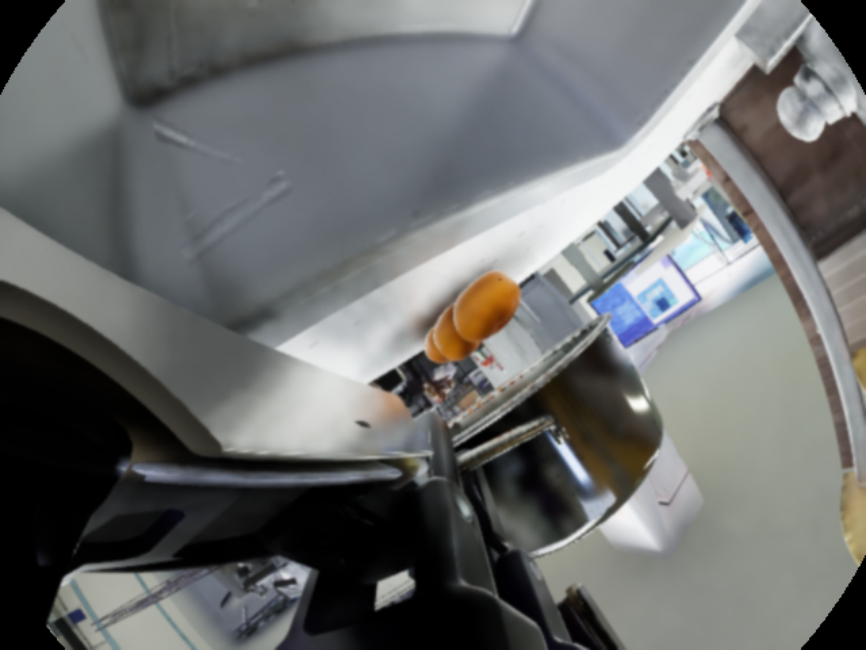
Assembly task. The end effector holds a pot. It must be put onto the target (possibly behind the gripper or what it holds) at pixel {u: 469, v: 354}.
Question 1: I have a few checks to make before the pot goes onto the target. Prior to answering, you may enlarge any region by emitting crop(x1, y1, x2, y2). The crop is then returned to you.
crop(340, 280, 650, 590)
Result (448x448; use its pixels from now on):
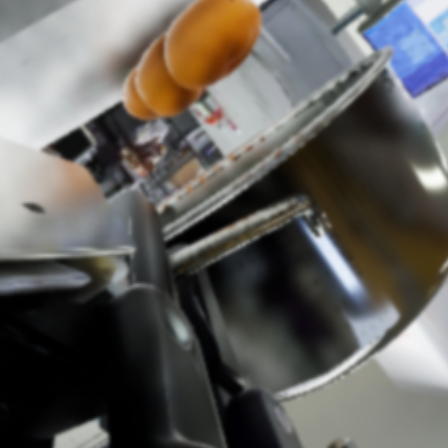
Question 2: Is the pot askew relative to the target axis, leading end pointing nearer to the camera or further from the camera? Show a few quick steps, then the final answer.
Leading end at (229, 163)
50 mm back along its center line: (310, 277)
If it were straight, that would be at (312, 272)
The difference has a component of 3.6 px nearer to the camera
At about 1.09 px/mm, that's 3.6 / 1.09 = 3.3 mm
Its back end leans asin(3.3 / 50) = 4° that way, so its leading end points further from the camera
So: Further
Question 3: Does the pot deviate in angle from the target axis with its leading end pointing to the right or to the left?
Right
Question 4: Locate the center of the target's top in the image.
(187, 106)
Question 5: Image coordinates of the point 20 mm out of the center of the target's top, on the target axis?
(222, 152)
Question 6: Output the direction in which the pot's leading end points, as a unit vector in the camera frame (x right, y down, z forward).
[-0.57, -0.80, 0.22]
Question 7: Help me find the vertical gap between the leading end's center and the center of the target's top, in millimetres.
24.2 mm
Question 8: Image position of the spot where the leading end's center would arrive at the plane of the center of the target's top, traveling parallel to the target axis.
(186, 106)
